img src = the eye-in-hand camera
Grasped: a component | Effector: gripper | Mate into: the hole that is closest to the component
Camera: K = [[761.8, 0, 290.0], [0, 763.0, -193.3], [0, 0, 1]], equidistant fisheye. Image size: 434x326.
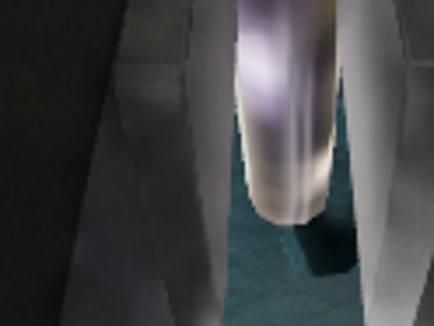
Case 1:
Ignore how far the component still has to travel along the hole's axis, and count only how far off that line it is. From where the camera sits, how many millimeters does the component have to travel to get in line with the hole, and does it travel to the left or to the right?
3 mm, to the right

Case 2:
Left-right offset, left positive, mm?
3 mm

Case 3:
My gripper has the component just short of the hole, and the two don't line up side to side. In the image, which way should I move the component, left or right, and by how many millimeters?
Right, 3 mm

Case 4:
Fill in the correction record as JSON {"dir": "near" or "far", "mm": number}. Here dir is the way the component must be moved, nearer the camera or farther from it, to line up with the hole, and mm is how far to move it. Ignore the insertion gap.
{"dir": "near", "mm": 3}

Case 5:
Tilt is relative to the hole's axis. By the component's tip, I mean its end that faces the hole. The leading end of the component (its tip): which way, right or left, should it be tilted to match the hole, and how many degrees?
Right, 9.2°
